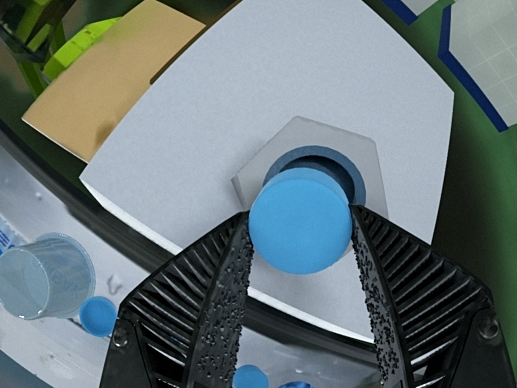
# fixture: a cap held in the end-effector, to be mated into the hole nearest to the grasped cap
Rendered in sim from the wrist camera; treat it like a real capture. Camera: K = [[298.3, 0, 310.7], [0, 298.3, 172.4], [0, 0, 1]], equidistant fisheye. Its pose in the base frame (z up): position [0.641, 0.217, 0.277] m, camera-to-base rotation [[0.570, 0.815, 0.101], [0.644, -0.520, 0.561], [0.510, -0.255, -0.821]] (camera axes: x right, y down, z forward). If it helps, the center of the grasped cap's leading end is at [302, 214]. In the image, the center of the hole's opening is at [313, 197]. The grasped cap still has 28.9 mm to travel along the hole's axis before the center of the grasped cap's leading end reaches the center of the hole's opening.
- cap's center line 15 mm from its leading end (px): [299, 229]
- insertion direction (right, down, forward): [0.06, -0.23, 0.97]
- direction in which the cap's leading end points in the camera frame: [0.03, -0.16, 0.99]
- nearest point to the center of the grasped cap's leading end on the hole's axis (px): [309, 222]
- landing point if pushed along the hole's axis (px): [307, 191]

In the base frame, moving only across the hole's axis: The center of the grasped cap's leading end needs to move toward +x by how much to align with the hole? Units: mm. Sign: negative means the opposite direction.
4

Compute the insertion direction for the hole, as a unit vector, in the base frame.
[-0.06, 0.70, -0.71]

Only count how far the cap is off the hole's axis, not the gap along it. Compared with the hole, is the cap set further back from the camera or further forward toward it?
Further forward

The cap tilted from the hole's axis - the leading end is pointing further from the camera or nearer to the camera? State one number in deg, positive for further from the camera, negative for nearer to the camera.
4

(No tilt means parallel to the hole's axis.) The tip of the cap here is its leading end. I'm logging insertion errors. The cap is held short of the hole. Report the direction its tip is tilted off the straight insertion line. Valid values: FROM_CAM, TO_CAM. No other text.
FROM_CAM

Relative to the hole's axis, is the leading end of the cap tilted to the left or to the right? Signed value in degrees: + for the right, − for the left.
-1

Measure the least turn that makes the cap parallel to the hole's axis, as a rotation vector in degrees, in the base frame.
[4, 2, 1]

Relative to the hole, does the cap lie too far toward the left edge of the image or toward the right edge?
It lies too far toward the left edge.

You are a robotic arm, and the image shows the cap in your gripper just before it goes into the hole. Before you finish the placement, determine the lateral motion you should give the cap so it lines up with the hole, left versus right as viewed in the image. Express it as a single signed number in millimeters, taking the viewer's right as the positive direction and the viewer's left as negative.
+3 mm
